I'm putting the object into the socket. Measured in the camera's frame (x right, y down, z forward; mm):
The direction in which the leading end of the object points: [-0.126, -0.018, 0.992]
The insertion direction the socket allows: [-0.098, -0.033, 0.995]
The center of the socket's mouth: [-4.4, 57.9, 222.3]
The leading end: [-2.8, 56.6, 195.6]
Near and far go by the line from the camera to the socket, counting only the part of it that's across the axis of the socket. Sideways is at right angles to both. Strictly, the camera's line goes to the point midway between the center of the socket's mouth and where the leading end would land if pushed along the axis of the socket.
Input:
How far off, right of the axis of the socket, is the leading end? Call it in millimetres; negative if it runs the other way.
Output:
-0.4

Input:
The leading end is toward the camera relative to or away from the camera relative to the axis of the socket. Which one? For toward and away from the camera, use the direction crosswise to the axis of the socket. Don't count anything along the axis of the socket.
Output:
toward

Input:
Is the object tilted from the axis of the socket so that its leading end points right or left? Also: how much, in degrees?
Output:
1.7° left

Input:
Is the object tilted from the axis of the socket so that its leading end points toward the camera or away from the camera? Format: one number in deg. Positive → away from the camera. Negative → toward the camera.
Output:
0.4
